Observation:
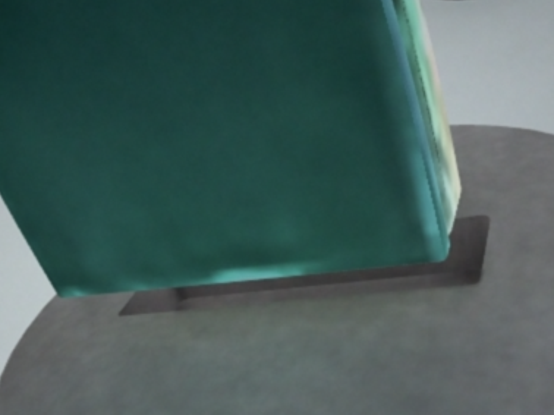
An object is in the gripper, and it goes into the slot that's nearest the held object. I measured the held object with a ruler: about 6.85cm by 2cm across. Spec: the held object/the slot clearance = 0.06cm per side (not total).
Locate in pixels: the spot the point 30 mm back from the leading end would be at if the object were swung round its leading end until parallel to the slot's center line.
(173,72)
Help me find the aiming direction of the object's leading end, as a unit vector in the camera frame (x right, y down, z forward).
[0.31, 0.78, 0.55]
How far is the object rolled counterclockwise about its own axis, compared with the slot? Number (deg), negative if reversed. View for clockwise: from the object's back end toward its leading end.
0
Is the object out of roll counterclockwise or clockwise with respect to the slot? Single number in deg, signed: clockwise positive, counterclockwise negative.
0
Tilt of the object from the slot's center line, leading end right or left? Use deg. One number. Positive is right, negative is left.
-1
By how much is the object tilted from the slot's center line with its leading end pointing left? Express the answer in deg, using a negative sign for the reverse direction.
1
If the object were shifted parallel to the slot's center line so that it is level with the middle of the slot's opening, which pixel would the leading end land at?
(267,302)
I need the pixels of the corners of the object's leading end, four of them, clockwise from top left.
(113,243), (464,193), (447,263), (59,301)
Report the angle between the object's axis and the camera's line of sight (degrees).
65 degrees
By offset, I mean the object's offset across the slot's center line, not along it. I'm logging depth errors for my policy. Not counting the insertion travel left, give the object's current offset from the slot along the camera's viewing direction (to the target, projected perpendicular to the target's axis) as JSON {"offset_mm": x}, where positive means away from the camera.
{"offset_mm": -8.5}
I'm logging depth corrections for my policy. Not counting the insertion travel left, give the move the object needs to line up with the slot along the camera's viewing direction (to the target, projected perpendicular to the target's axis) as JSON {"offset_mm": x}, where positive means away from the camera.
{"offset_mm": 8.5}
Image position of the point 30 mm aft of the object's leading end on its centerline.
(176,70)
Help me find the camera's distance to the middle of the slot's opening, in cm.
12.4 cm
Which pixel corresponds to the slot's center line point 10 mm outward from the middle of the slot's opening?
(273,221)
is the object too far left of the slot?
yes
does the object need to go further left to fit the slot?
no
